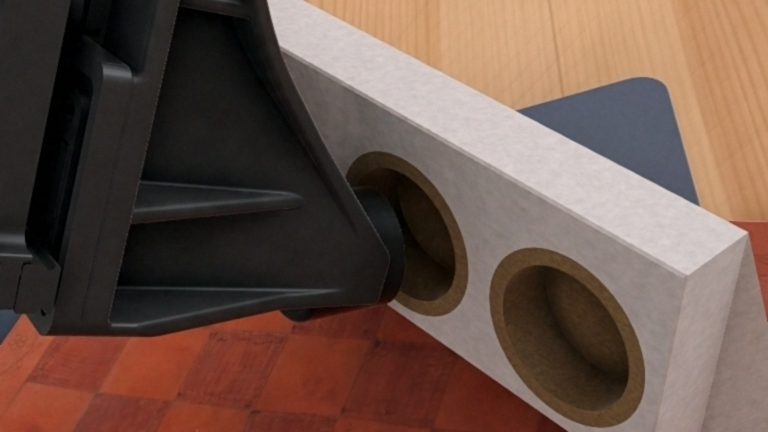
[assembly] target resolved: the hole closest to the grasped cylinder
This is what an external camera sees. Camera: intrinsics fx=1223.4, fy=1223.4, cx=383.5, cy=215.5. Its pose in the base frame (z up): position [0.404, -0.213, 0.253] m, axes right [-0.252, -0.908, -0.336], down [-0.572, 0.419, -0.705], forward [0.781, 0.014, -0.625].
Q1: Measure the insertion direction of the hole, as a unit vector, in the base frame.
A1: [0.48, -0.82, -0.32]
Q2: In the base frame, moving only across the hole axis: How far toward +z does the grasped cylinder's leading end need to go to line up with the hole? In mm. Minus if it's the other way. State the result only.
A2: 2.9
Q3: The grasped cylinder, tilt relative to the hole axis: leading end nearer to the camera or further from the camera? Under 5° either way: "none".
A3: none
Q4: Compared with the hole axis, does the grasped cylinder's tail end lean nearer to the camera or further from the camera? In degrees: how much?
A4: 1° further
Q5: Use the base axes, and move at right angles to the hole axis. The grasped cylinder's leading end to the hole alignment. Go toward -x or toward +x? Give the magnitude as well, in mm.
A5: 5.1 mm -x
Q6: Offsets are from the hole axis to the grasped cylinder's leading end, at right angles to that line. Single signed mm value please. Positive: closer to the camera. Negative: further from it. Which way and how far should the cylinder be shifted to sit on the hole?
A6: 7.0
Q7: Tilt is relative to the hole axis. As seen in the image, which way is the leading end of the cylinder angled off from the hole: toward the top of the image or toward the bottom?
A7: bottom
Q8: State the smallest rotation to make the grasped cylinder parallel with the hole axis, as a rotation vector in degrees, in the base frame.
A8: [-9, -9, 10]
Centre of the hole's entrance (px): [402, 235]
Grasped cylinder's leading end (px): [373, 245]
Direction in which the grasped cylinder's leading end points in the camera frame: [0.85, -0.14, 0.51]
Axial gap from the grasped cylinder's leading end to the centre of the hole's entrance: 4.0 mm
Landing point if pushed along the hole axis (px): [386, 238]
